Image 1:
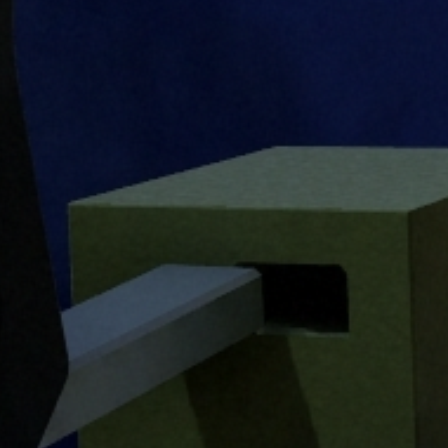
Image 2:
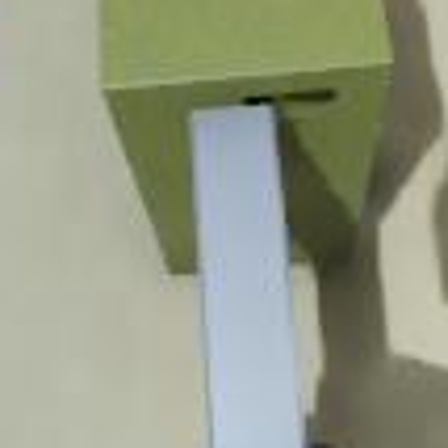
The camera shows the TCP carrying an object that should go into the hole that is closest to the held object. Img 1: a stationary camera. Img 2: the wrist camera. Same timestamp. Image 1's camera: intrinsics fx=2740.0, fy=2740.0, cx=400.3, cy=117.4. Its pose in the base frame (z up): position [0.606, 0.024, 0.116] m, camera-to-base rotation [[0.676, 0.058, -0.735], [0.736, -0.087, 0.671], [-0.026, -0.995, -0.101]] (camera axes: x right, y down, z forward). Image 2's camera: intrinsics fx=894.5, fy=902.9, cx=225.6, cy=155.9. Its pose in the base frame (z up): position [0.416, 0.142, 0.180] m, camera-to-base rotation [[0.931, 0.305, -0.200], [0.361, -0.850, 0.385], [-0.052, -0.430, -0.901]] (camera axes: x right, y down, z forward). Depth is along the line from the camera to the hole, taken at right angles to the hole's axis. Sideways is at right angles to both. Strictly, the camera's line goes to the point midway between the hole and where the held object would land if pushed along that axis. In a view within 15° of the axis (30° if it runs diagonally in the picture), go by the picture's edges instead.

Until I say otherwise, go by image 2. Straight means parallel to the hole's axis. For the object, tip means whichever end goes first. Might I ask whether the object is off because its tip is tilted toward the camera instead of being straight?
Yes
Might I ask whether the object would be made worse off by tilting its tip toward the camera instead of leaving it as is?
Yes
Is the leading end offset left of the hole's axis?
Yes
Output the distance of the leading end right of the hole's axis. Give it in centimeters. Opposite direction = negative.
-0.83
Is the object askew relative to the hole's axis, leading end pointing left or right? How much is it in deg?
0 degrees
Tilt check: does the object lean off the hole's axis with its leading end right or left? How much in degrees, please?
0 degrees
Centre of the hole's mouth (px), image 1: x=289, y=299
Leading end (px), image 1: x=211, y=295
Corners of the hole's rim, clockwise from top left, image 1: x=229, y=261, x=346, y=265, x=349, y=337, x=232, y=333
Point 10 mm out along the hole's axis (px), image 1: x=246, y=316
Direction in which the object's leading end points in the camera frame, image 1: [0.38, -0.16, 0.91]
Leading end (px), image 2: x=231, y=116
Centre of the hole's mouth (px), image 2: x=290, y=106
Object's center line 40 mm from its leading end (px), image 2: x=255, y=415
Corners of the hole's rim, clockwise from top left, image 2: x=243, y=97, x=337, y=88, x=335, y=114, x=245, y=122
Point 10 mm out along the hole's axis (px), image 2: x=298, y=171
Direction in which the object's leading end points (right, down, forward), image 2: [-0.07, -0.92, 0.38]
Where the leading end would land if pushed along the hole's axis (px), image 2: x=231, y=110
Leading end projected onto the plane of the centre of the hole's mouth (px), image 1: x=215, y=293
